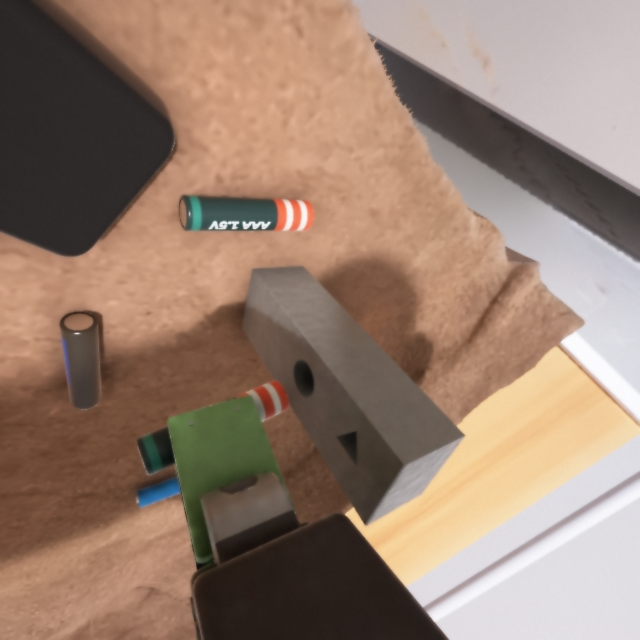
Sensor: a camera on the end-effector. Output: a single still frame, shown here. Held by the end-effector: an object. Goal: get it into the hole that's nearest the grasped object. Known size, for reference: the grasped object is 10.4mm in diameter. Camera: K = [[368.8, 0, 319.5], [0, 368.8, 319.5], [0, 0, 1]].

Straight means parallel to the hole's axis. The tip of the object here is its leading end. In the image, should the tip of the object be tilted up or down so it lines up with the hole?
down
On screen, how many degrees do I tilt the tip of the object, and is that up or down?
9°, down
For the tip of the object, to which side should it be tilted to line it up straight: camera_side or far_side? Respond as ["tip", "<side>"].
["tip", "far_side"]
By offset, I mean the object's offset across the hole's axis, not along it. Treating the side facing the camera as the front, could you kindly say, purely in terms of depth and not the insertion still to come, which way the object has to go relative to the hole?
Toward the front
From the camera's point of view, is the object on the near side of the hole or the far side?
The far side.
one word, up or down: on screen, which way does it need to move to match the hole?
up
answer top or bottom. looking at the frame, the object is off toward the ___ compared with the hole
bottom
